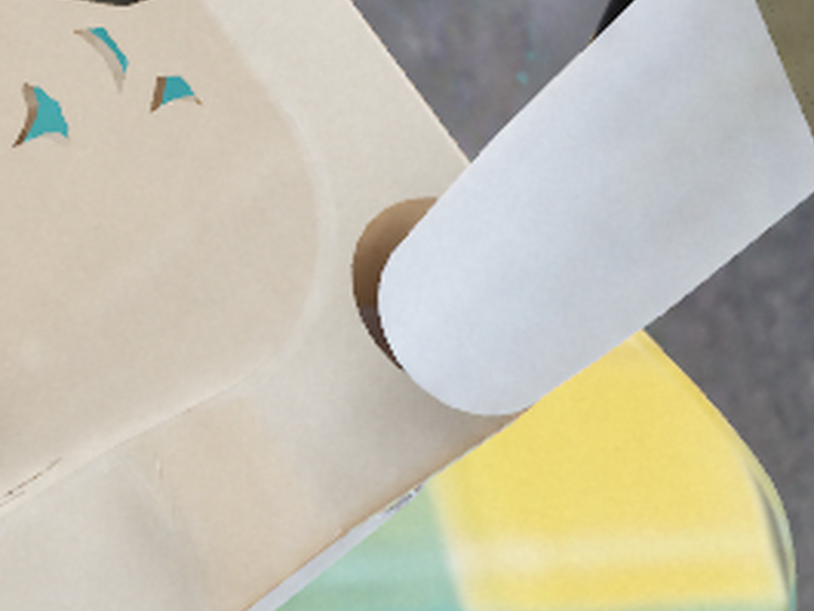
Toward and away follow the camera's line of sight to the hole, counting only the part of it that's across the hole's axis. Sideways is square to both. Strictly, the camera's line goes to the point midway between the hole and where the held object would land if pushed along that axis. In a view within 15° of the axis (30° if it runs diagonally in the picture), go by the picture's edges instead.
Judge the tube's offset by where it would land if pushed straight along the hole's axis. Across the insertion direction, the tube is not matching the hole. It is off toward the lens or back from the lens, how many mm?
Toward the lens, 6.2 mm.
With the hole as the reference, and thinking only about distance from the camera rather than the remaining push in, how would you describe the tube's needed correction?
Further from the camera
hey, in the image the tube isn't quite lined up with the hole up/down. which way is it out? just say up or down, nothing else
down
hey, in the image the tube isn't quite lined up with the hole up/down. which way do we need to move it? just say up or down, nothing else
up
